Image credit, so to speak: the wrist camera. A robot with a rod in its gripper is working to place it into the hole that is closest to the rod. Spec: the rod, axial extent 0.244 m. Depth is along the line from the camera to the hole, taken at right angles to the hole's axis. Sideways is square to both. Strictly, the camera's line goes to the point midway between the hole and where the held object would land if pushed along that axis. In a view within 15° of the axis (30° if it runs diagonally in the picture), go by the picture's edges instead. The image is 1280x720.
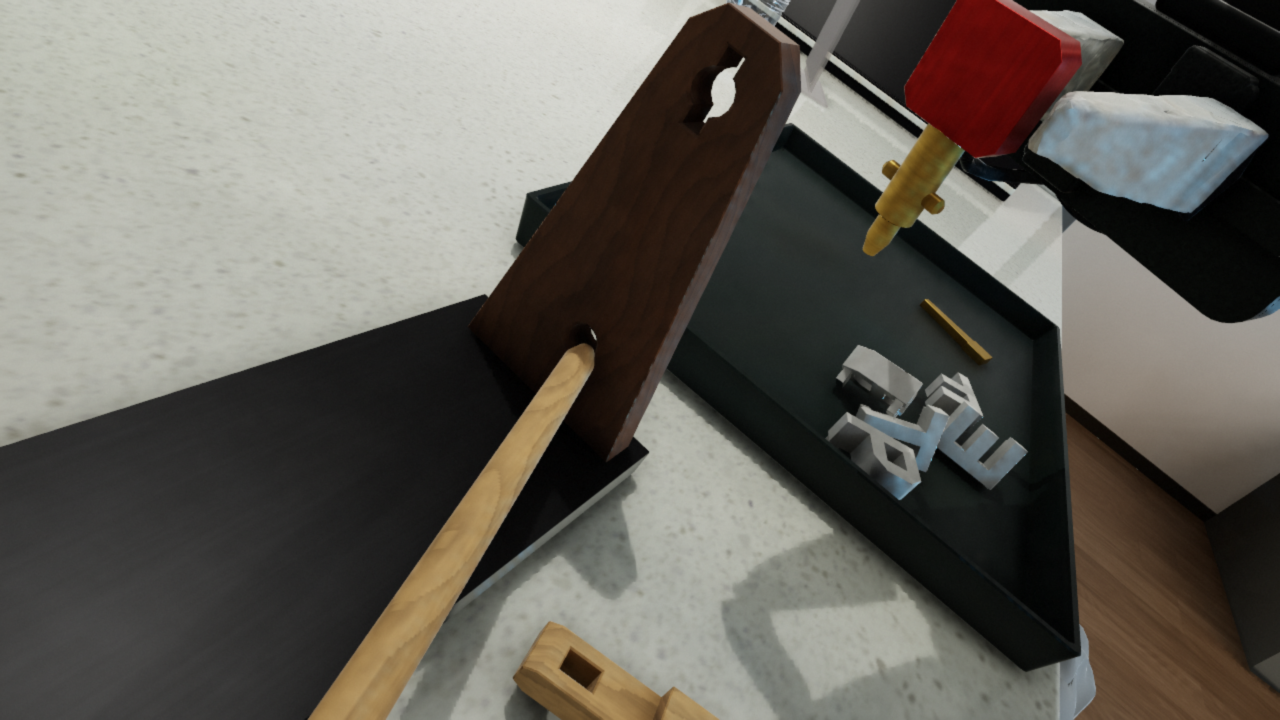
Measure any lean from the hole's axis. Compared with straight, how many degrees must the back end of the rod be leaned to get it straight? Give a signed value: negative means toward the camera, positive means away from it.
+14°
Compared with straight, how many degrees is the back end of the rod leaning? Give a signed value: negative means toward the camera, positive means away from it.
-14°
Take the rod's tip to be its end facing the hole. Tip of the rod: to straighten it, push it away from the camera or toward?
Toward
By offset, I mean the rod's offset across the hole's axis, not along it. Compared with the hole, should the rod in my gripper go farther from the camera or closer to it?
It should go farther from the camera.
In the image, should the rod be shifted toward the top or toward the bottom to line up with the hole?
Toward the top
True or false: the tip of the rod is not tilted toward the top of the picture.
False
